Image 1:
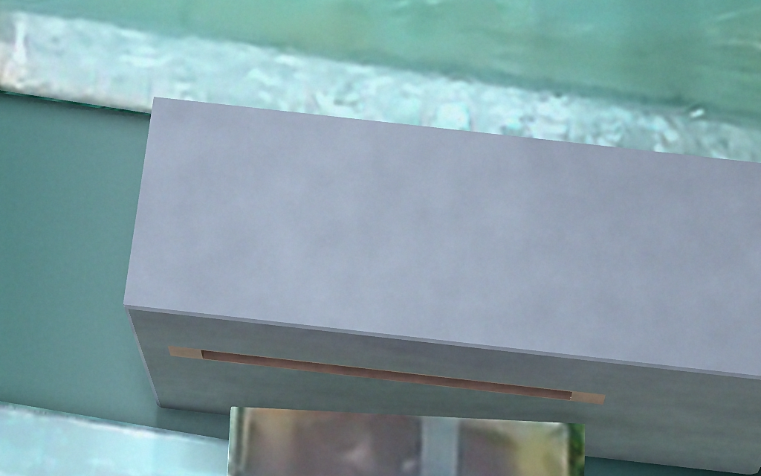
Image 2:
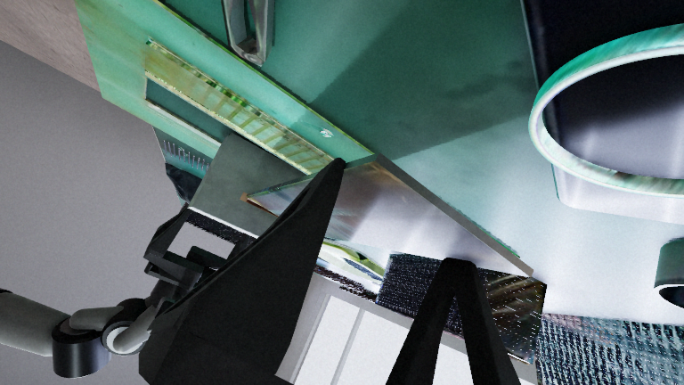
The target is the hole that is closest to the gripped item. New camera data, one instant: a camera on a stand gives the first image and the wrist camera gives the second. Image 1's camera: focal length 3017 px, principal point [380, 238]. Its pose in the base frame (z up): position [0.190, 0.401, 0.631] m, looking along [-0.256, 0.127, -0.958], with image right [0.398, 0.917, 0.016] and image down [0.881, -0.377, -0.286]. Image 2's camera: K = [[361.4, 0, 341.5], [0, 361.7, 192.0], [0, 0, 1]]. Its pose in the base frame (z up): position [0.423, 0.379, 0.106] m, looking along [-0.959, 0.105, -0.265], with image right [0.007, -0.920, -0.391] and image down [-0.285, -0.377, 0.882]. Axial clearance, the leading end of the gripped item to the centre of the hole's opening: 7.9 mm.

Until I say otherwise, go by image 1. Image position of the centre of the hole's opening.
[386, 375]
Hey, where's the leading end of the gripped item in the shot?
[408, 414]
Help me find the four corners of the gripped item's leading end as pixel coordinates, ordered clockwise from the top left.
[231, 399], [585, 423], [582, 428], [230, 404]
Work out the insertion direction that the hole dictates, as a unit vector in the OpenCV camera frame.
[0.12, -0.95, 0.29]
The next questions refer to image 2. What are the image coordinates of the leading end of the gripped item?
[277, 214]
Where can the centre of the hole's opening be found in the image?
[280, 214]
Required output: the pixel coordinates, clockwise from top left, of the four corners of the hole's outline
[249, 195], [311, 225], [308, 231], [246, 201]
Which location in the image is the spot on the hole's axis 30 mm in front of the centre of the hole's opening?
[290, 214]
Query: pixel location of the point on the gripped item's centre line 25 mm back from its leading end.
[282, 214]
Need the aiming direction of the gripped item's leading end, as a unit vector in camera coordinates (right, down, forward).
[-0.38, 0.05, 0.92]
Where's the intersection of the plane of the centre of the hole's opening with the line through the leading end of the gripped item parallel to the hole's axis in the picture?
[274, 214]
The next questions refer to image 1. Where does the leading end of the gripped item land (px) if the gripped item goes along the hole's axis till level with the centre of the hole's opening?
[413, 375]
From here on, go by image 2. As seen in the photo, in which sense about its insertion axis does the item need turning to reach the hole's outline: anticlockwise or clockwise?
anticlockwise
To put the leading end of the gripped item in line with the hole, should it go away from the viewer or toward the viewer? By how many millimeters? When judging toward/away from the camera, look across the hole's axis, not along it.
5.8 mm away
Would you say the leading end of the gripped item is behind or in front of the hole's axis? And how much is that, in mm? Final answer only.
5.8 mm in front
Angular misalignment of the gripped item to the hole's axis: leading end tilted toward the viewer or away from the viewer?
Away
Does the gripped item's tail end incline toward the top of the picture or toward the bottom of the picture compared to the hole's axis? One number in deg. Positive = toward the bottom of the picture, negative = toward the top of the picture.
1
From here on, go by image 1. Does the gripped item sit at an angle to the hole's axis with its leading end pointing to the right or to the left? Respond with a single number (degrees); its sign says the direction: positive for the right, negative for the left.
-4
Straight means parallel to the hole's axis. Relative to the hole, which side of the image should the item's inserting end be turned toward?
Right
